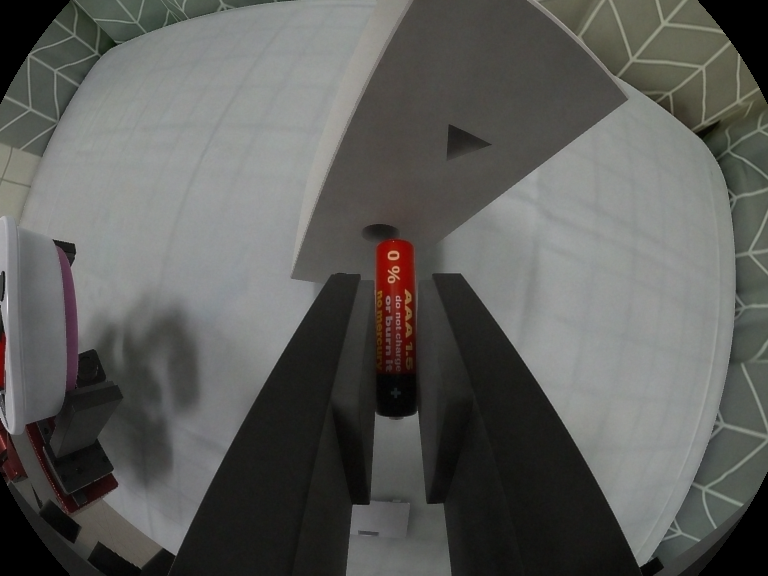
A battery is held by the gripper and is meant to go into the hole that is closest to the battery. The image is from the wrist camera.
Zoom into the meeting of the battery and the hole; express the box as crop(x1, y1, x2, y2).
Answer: crop(290, 190, 500, 400)
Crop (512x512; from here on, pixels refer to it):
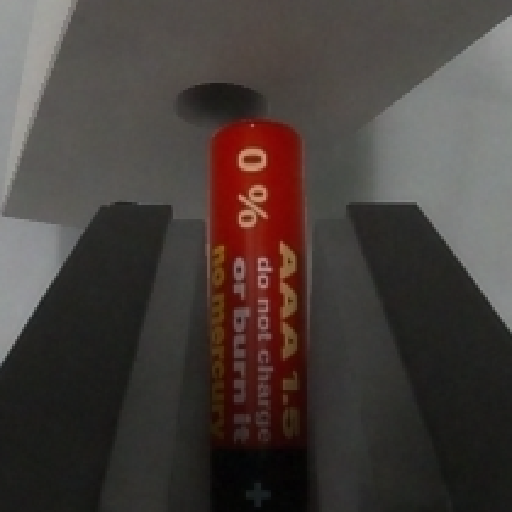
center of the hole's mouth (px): (221, 107)
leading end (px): (256, 134)
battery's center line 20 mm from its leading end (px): (258, 315)
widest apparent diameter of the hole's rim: 97 px
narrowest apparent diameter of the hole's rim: 47 px
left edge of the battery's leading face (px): (209, 134)
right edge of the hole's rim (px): (269, 109)
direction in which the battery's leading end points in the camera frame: [0.00, -0.96, 0.28]
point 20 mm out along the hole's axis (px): (215, 281)
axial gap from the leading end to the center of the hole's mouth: 0.33 cm
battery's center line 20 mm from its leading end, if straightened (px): (253, 313)
